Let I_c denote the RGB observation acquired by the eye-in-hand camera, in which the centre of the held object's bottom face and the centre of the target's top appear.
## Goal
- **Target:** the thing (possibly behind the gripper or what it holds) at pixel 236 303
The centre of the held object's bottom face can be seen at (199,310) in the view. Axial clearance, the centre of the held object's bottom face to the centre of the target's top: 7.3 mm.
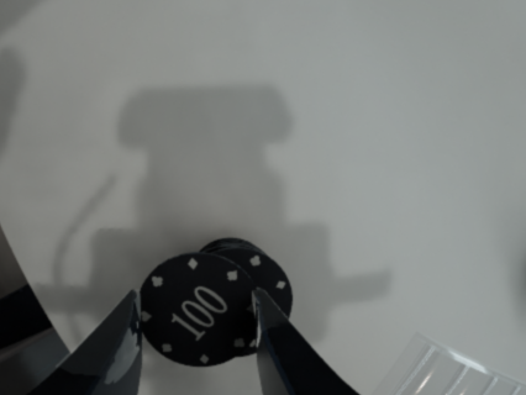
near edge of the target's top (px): (233,248)
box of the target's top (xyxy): [178, 248, 292, 352]
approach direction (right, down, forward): [-0.02, 0.14, 0.99]
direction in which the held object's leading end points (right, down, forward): [-0.01, 0.15, 0.99]
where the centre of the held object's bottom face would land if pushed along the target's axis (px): (199,303)
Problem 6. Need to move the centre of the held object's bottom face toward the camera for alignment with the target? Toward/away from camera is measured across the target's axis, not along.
no
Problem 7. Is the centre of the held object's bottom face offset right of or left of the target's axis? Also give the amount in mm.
left, 12 mm
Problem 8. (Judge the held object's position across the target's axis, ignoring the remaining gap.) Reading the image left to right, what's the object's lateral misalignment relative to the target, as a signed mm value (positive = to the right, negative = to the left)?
-12 mm
